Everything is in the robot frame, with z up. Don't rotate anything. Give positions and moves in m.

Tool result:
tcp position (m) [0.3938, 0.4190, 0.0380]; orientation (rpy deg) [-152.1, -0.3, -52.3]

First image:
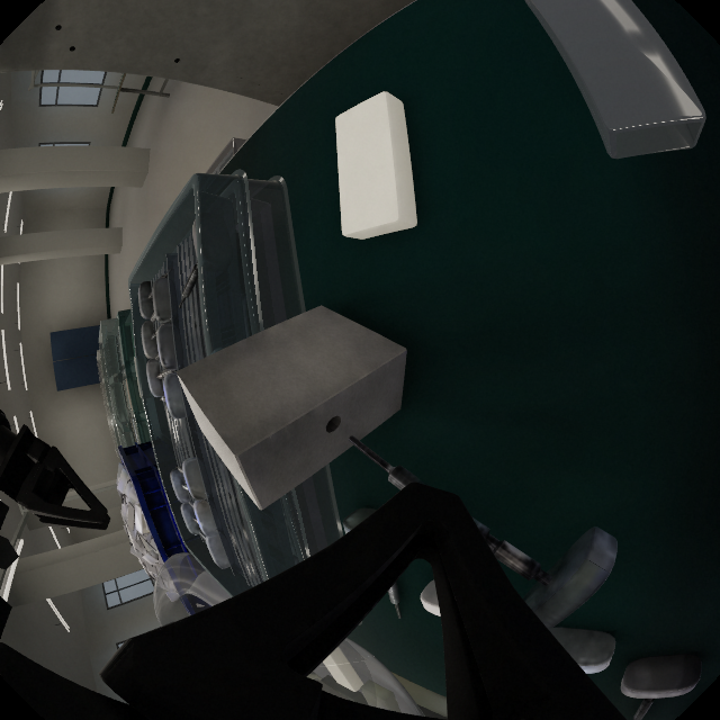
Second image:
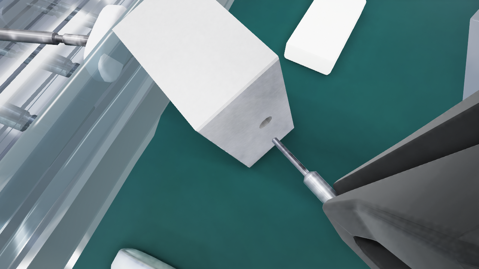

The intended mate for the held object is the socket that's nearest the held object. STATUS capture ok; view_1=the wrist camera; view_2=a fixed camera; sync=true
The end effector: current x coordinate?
0.3938
